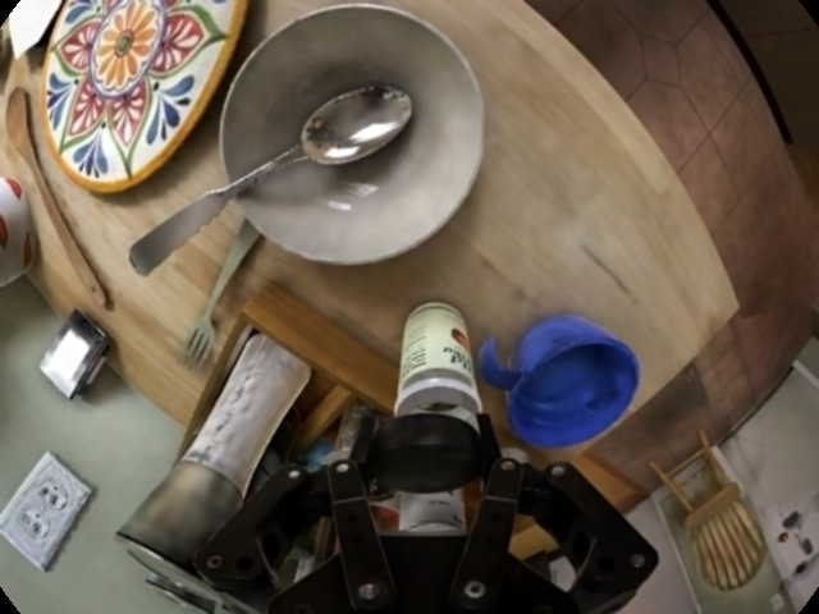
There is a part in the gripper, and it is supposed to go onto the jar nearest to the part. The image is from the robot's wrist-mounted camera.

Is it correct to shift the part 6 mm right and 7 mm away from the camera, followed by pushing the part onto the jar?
Not yet. Tilt the part's back end 9 degrees towards the camera, pivoting on its leading end. Then make that move, and guide it straight on.
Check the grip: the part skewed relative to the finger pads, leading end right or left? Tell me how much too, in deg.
0 degrees
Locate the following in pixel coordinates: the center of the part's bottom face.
[425, 444]
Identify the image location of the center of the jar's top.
[438, 432]
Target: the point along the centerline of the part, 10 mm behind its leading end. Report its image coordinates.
[425, 462]
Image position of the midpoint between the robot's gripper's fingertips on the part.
[425, 427]
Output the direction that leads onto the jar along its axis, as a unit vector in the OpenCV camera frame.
[0.04, -0.44, 0.90]
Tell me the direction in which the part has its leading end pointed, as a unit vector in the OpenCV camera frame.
[0.03, -0.58, 0.81]
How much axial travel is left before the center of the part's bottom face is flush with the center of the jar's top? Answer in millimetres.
13 mm
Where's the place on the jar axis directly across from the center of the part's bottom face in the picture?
[439, 452]
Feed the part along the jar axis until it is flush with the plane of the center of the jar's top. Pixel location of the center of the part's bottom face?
[425, 424]
